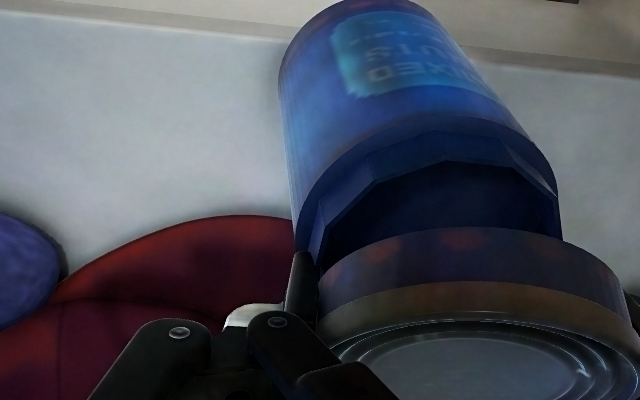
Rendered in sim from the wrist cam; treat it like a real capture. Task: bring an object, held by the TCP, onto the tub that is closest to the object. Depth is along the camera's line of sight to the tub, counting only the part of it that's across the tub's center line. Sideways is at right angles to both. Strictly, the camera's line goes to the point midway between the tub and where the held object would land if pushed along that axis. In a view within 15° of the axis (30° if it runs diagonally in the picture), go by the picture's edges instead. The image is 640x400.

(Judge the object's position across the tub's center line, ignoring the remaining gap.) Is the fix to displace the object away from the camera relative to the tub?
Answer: No
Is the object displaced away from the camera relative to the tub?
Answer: Yes
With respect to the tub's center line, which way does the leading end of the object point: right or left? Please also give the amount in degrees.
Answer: right, 16°
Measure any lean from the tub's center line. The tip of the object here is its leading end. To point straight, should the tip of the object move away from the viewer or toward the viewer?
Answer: away
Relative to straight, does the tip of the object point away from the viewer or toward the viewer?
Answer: toward
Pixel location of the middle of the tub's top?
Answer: (438, 263)
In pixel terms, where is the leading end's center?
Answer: (460, 314)
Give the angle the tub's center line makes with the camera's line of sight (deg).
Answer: 46°
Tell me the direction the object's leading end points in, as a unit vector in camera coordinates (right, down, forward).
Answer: [0.09, -0.78, 0.62]
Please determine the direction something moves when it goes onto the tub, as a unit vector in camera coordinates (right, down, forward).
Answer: [-0.11, -0.59, 0.80]
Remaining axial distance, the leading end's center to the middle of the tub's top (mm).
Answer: 13.6 mm
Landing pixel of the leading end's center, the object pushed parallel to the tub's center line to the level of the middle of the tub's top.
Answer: (444, 276)
